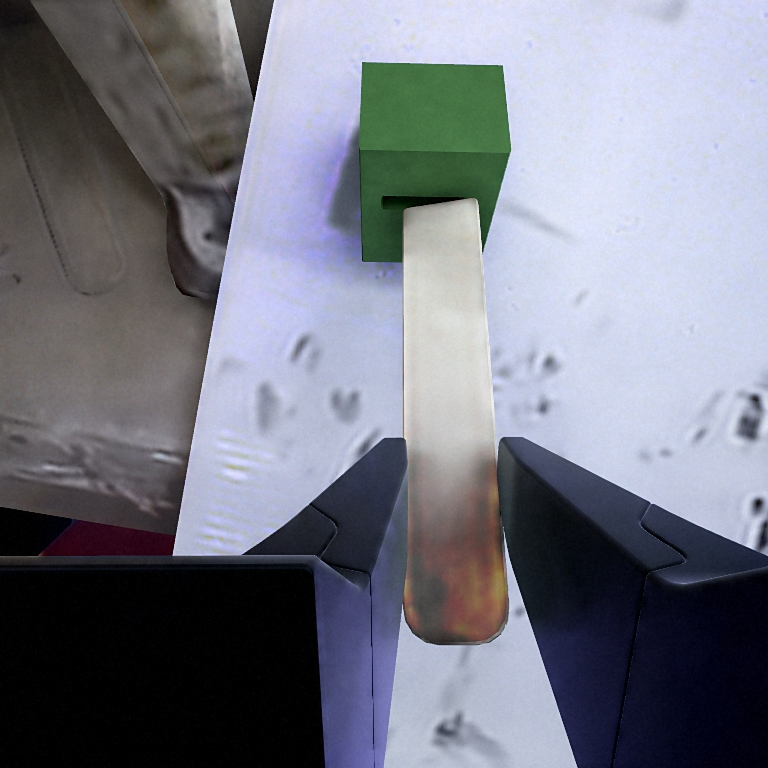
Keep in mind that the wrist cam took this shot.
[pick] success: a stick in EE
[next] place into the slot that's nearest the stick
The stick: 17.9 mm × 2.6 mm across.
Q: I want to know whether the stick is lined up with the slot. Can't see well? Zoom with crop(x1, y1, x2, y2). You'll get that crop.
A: crop(290, 150, 630, 490)
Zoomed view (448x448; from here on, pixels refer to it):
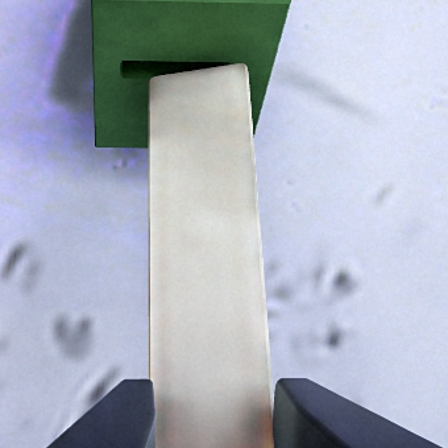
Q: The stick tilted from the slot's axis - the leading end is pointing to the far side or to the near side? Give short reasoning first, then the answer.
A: Leading end at (197, 73)
50 mm back along its center line: (207, 322)
If it were straight, that would be at (206, 329)
The difference has a component of 6.5 px to the near side
At about 2.54 px/mm, that's 6.5 / 2.54 = 2.6 mm
Its tail end leans asin(2.6 / 50) = 3° that way, so its leading end points to the far side
So: Far side
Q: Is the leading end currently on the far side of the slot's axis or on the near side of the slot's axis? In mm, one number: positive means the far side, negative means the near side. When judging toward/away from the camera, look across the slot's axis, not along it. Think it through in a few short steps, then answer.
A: Leading end at (197, 73), slot at (174, 70)
Gap along the axis ≈ 2.7 mm
Pushed straight in, it lands at (197, 61)
Its miss has a component of 7.8 px to the near side
Scale that way ≈ 3.74 px/mm
Offset = 7.8 / 3.74 = 2.1 mm
So: -2.1
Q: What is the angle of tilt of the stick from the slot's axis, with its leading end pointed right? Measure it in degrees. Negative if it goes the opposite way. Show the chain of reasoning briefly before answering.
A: Leading end at (197, 73)
50 mm back along its center line: (207, 322)
If it were straight, that would be at (206, 329)
The difference has a component of 1.3 px right
At about 6.57 px/mm, that's 1.3 / 6.57 = 0.2 mm
Its tail end leans asin(0.2 / 50) = 0° that way
So: 0
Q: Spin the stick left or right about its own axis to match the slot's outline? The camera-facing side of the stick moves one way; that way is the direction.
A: Right
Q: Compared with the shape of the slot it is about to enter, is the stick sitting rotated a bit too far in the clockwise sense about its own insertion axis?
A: No
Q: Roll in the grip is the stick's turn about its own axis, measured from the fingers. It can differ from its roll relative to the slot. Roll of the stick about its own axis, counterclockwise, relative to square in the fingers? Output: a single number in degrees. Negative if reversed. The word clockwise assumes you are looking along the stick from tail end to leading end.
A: +13
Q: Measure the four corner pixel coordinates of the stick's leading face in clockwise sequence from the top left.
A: (147, 75), (246, 60), (248, 70), (150, 85)
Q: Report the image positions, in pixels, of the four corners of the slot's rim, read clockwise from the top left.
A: (120, 60), (231, 62), (227, 80), (120, 78)
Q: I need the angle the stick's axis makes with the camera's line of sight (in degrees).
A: 47
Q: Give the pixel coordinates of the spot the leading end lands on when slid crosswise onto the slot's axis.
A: (175, 82)
